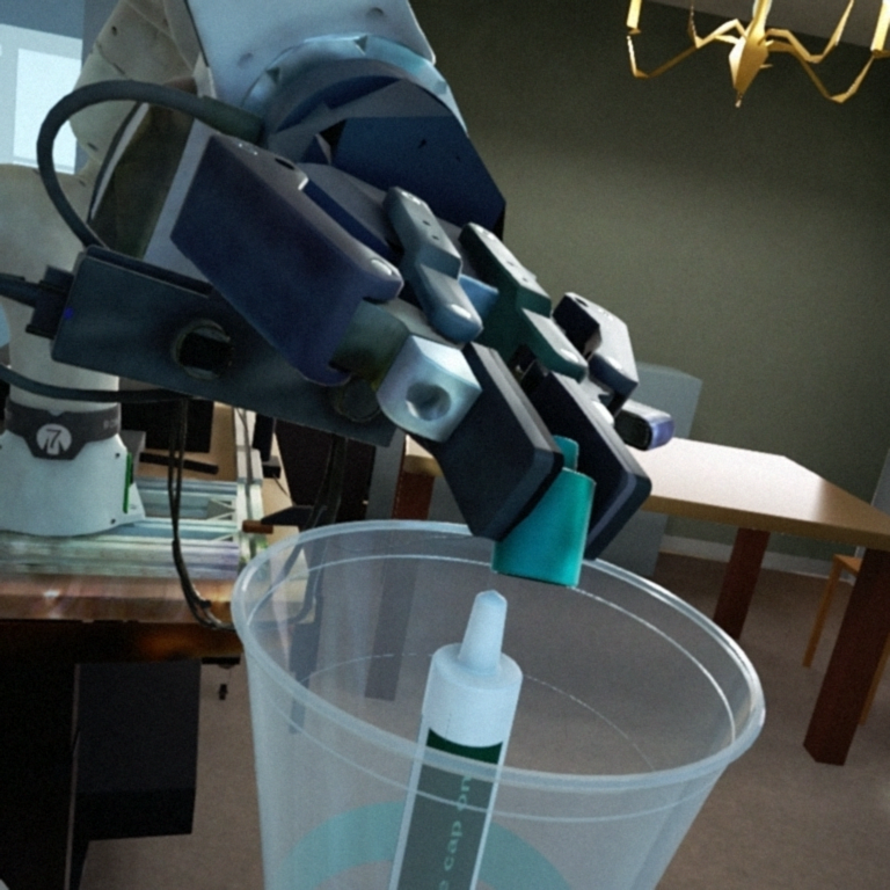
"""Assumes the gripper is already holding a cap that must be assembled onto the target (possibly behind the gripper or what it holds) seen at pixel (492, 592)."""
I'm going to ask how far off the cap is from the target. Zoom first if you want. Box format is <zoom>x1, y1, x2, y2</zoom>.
<zoom>440, 470, 610, 640</zoom>
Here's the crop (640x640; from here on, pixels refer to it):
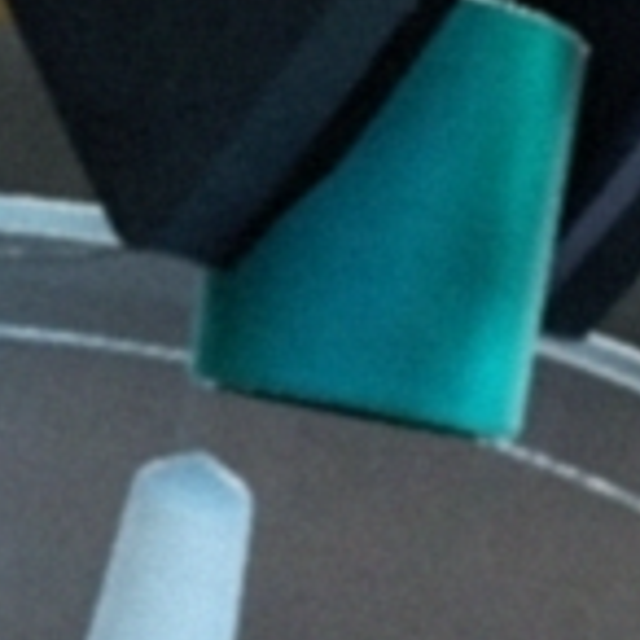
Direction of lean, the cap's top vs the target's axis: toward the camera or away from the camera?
away
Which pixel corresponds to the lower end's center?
(349, 414)
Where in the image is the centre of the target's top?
(198, 462)
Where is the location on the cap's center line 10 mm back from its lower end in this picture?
(379, 217)
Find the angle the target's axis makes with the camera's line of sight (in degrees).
67
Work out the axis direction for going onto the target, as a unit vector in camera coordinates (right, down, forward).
[-0.18, 0.96, 0.22]
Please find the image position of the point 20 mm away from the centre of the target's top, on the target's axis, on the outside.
(276, 89)
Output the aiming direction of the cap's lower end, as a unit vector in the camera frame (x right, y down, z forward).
[-0.17, 0.97, -0.18]
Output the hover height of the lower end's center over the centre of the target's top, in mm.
4.3
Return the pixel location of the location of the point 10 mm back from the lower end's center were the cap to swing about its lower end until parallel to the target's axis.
(390, 228)
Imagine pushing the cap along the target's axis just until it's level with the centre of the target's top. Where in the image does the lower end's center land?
(332, 493)
